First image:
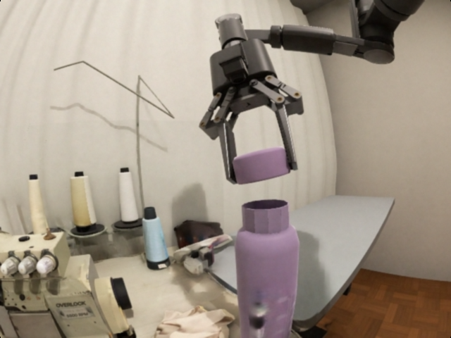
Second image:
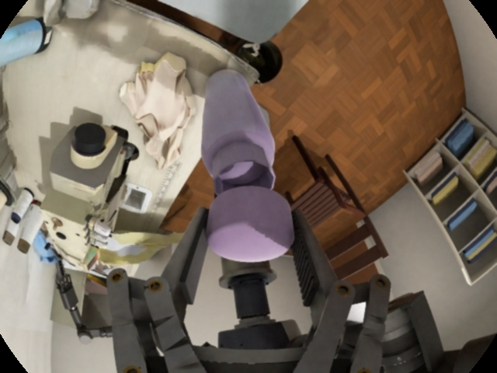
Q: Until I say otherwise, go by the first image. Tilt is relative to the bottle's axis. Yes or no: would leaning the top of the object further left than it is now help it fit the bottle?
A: no
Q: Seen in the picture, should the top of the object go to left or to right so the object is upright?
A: right
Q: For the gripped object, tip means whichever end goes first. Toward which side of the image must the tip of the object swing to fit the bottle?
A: Left
